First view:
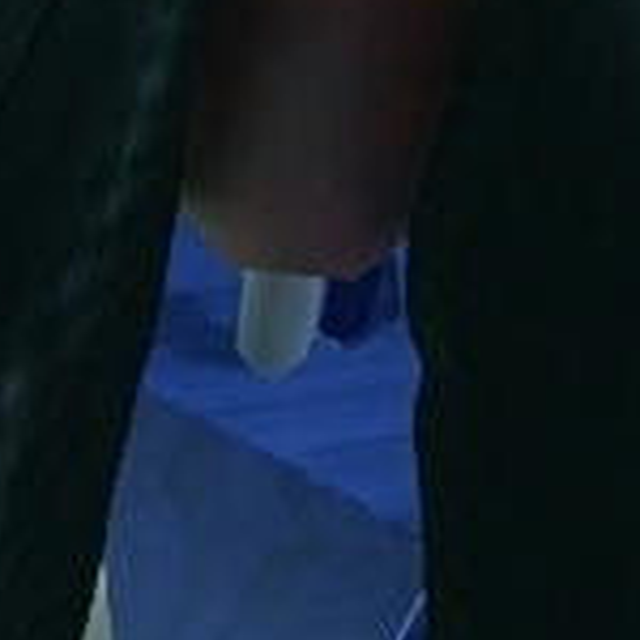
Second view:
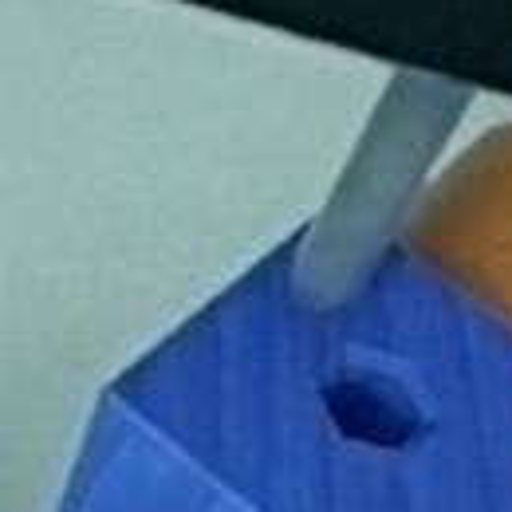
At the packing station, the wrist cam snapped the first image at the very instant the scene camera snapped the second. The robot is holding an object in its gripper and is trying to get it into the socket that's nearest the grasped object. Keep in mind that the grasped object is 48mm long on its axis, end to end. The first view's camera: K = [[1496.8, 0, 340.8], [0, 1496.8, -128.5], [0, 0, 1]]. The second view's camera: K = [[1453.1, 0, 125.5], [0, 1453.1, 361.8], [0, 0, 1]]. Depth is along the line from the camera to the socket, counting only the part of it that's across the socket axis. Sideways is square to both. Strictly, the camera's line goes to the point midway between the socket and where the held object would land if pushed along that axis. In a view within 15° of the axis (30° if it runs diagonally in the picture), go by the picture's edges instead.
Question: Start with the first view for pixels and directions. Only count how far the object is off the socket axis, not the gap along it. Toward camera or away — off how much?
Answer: 6 mm toward the camera.

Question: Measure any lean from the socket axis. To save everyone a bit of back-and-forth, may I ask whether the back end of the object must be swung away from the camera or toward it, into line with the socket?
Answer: Toward

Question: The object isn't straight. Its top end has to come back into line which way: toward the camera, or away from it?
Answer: toward

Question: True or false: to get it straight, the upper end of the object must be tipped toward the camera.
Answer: True

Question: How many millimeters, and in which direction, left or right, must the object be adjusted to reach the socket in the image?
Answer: 3 mm, right

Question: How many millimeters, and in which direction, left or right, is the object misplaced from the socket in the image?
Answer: 3 mm, left

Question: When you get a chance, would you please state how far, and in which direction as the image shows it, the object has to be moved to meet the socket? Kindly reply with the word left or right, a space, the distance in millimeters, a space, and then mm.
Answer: right 3 mm
